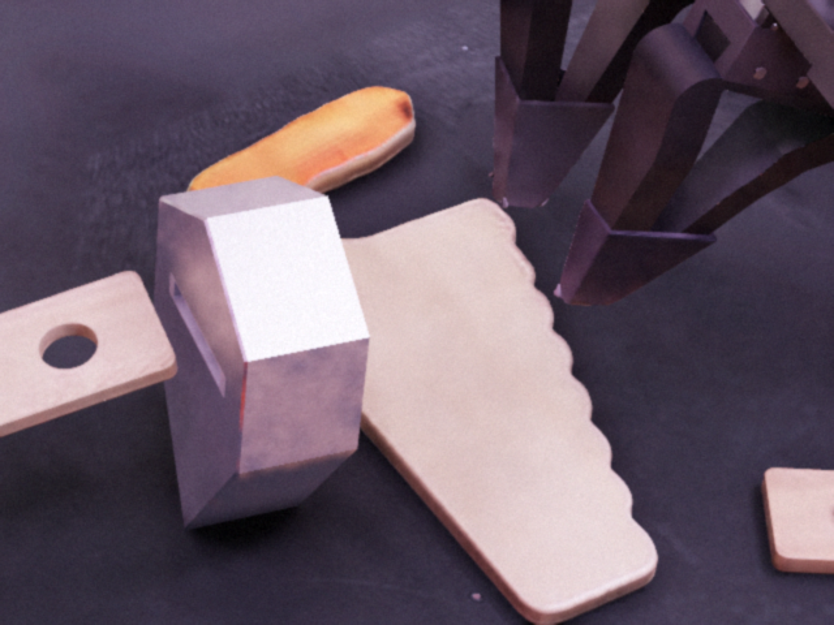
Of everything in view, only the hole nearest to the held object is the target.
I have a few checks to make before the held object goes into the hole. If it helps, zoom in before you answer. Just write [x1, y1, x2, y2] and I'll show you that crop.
[0, 130, 330, 460]
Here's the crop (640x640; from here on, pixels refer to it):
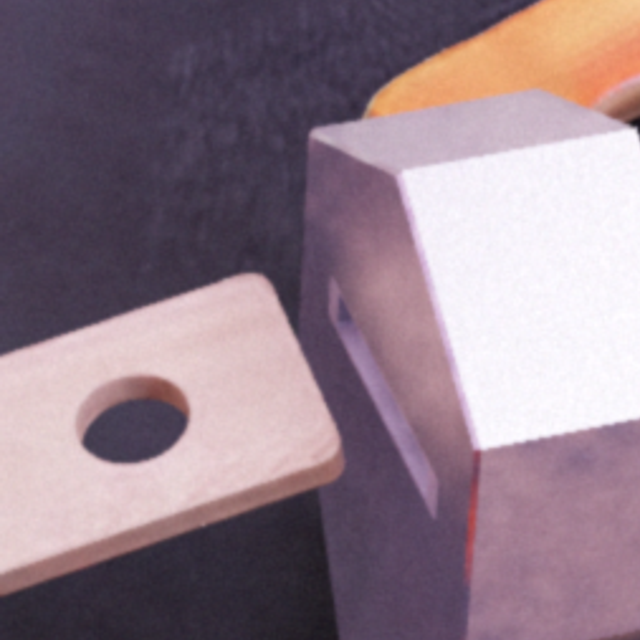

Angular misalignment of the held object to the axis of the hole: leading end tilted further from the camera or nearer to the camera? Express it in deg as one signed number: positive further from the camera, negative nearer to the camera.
-9

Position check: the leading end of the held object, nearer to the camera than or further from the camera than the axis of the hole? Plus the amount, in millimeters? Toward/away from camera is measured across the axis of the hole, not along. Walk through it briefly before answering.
Leading end at (308, 370), hole at (382, 396)
Gap along the axis ≈ 6.0 mm
Pushed straight in, it lands at (360, 360)
Its miss has a component of 14.9 px further from the camera
Scale that way ≈ 2.5 px/mm
Offset = 14.9 / 2.5 = 6.0 mm
Answer: 6.0 mm further

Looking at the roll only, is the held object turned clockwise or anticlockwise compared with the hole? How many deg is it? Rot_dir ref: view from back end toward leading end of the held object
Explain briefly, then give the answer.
Across its leading end, its midline runs from (267, 280) to (350, 461)
Matched to the hole, that would run from (268, 288) to (348, 453)
So it's rolled about 5° clockwise
Answer: 5 deg clockwise

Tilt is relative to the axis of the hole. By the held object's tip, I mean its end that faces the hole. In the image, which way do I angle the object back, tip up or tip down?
Tip down

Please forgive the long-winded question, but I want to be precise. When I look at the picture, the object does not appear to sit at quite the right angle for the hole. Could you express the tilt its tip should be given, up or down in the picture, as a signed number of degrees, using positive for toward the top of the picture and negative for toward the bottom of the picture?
-8°

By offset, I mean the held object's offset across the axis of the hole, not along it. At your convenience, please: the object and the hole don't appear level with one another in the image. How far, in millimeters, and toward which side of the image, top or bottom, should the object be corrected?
Toward the bottom, 4.4 mm

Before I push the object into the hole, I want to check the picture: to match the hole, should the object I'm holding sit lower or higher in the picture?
lower
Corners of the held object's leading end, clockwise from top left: (264, 267), (347, 448), (352, 474), (269, 293)
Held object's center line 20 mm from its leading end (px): (135, 429)
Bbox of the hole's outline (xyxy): [337, 292, 429, 502]
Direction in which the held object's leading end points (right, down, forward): [0.93, -0.32, 0.19]
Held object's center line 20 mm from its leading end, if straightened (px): (133, 403)
